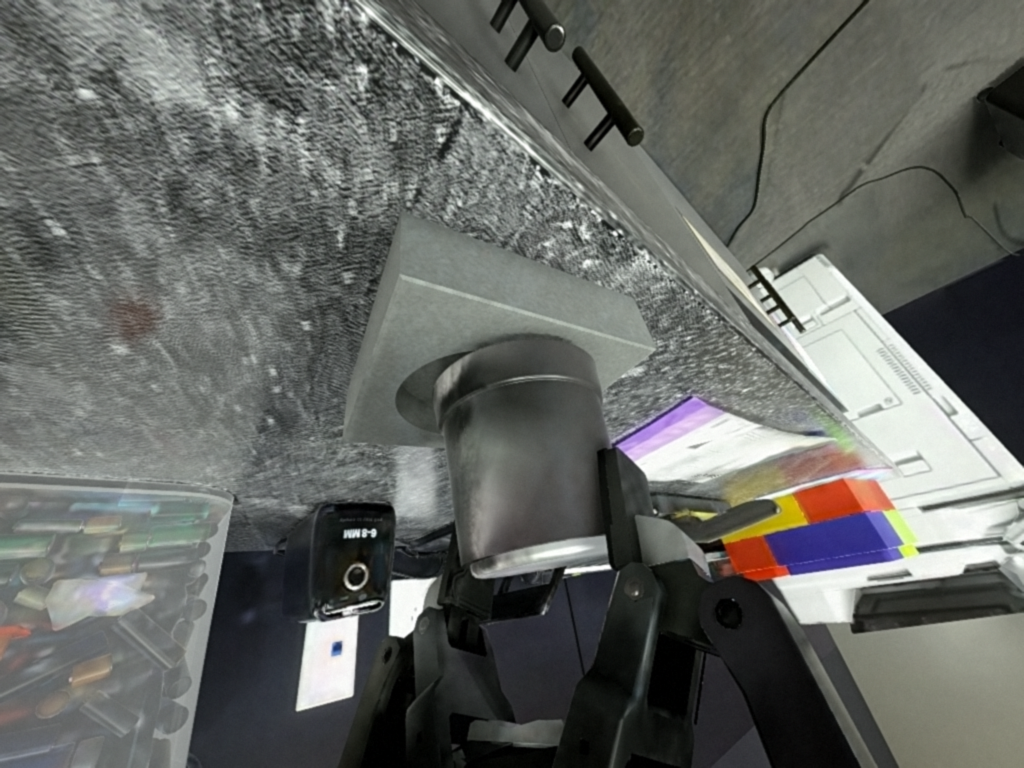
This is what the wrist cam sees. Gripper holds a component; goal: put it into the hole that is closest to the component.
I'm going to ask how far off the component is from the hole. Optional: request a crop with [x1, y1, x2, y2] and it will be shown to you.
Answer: [290, 250, 720, 680]
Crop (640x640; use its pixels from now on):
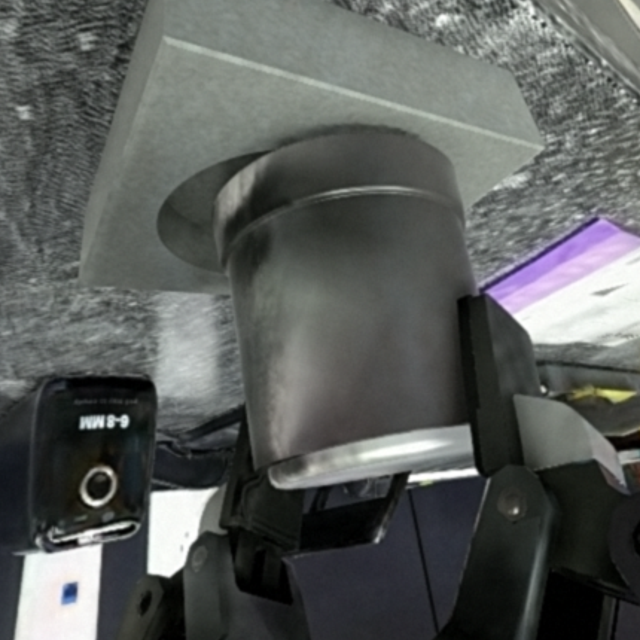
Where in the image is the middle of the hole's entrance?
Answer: [283, 224]
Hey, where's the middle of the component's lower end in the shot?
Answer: [335, 208]
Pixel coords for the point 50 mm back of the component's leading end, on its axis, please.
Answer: [366, 373]
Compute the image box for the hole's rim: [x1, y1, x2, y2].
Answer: [156, 148, 402, 276]
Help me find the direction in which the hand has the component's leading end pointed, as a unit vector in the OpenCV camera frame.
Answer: [-0.15, -0.85, 0.51]
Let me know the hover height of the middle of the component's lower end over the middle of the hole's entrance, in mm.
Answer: 3.3 mm
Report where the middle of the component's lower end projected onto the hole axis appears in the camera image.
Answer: [284, 233]
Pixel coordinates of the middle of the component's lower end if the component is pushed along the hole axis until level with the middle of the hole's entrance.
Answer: [334, 199]
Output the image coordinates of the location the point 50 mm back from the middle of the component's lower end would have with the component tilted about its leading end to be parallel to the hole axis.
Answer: [365, 373]
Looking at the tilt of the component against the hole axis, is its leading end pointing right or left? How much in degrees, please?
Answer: 0°
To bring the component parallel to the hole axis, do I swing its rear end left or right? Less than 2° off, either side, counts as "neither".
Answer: neither
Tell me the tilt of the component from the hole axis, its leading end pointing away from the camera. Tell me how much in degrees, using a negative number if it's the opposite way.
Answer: -1
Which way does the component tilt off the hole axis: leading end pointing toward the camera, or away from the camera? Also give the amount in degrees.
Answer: Toward, 1°
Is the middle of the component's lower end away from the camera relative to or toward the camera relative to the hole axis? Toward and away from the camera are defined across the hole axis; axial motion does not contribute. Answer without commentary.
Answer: Toward
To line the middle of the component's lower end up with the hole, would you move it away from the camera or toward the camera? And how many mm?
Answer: Away, 10.7 mm
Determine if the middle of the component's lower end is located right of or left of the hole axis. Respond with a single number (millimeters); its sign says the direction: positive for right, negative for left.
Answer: 17.1
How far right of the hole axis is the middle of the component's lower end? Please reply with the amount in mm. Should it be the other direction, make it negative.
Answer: 17.1
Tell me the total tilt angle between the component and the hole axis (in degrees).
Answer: 1°
